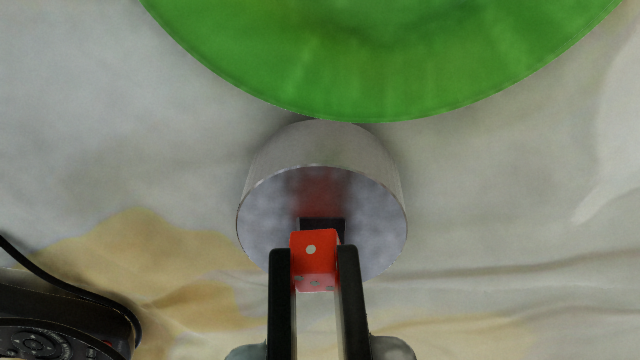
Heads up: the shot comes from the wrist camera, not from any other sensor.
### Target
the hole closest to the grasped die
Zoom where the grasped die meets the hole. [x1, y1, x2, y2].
[260, 200, 360, 300]
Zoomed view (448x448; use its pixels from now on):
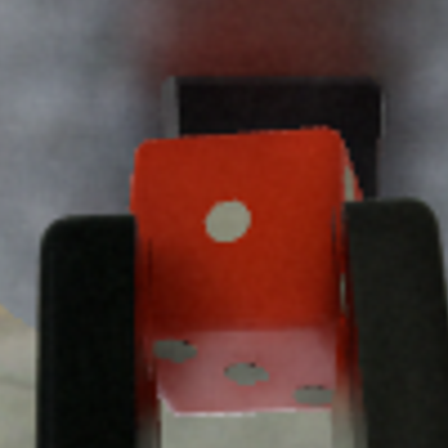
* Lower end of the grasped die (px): [258, 180]
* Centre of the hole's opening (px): [273, 156]
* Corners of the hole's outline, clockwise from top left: [158, 74], [384, 76], [380, 234], [170, 230]
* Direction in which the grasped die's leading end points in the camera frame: [0.05, -0.78, 0.62]
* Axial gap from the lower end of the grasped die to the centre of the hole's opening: 2.3 mm
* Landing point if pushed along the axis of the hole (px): [259, 158]

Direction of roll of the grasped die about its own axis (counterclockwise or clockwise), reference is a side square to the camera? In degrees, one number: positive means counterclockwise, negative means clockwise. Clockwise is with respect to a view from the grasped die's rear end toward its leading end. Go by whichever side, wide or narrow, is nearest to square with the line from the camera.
14

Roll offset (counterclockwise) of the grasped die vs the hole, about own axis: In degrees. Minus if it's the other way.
10

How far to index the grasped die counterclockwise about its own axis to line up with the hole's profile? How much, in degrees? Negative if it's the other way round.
-10

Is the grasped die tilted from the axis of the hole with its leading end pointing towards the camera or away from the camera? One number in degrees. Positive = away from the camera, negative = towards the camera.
-15
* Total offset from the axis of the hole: 1.0 mm
